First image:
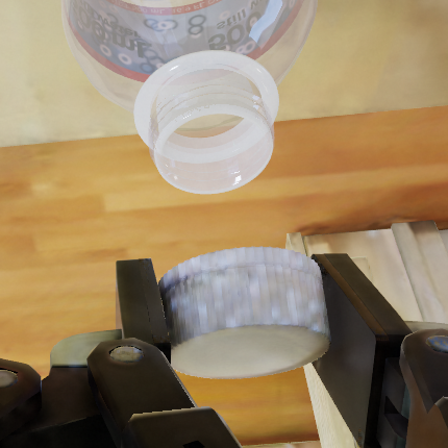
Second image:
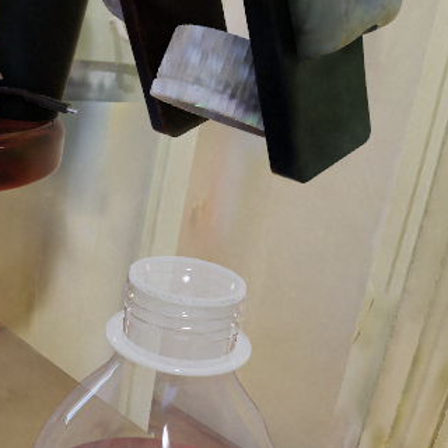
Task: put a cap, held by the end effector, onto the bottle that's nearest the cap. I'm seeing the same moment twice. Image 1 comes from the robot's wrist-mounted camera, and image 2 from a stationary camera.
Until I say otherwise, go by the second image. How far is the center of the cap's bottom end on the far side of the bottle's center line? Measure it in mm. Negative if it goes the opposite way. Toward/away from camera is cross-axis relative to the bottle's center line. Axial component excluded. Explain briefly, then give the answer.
The second image: leading end at [220, 119], bottle at [188, 276]
The first image: leading end at [237, 281], bottle at [213, 153]
Let g be the gap along the axis, d the offset away from the second image's camera, and s the offset to the right in the second image
s ≈ 0.5 mm
In the second image it looks 31.7 mm out along the axis: 0.94 g + 0.35 d = 31.7
In the first image it looks 0.4 mm across the axis (right is positive): 0.56 d - 0.83 s = 0.4
Solving: g = 33.2 mm, d = 1.5 mm
Answer: 1.5

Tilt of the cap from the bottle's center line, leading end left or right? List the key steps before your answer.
Leading end at [220, 119]
10 mm back along its center line: [238, 72]
If it were straight, that would be at [230, 70]
The difference has a component of 8.2 px right
At about 5.08 px/mm, that's 8.2 / 5.08 = 1.6 mm
Its rear end leans asin(1.6 / 10) = 9° that way, so its leading end points left
Answer: Left

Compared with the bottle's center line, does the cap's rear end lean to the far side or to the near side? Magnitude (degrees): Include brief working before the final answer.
If it were straight, the cap would be seen about 83° from end-on
It's seen about 93° from end-on
Its rear end leans 93 - 83 = 10° to the far side, so its leading end points to the near side
Answer: 10° to the far side
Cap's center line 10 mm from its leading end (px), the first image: [244, 331]
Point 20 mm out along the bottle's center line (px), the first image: [225, 223]
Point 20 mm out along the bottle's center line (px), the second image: [205, 184]
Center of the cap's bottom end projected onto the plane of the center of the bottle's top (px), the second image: [191, 274]
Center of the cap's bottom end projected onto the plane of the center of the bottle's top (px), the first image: [216, 158]

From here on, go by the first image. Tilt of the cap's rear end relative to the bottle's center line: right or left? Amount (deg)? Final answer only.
2° left

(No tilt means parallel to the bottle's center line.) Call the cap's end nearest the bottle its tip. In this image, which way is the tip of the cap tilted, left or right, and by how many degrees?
Right, 2 degrees
